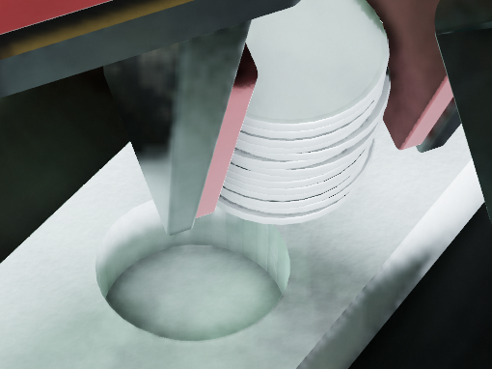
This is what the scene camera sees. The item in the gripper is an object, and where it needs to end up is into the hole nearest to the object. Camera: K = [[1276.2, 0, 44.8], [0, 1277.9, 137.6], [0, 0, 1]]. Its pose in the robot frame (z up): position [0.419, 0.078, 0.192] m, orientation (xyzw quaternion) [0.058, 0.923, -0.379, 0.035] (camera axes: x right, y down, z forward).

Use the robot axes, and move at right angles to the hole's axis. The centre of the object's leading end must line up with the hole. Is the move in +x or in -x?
+x
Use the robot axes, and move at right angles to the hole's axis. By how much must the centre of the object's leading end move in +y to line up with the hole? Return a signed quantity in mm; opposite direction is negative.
2
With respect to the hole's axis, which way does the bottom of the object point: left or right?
left
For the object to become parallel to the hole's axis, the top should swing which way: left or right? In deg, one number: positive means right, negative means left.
-2
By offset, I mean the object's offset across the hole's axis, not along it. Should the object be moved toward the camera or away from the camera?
toward the camera
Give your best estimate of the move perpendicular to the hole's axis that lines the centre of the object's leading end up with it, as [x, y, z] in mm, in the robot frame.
[12.2, 1.9, 0.0]
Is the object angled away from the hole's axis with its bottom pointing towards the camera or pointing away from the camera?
away
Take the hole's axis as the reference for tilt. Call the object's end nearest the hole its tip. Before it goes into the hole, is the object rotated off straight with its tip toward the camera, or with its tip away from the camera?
It's rotated with its tip away from the camera.
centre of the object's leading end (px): (275, 145)
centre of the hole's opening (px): (191, 263)
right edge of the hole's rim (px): (289, 263)
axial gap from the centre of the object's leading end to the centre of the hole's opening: 20 mm
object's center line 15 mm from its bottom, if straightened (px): (277, 62)
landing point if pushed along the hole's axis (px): (272, 242)
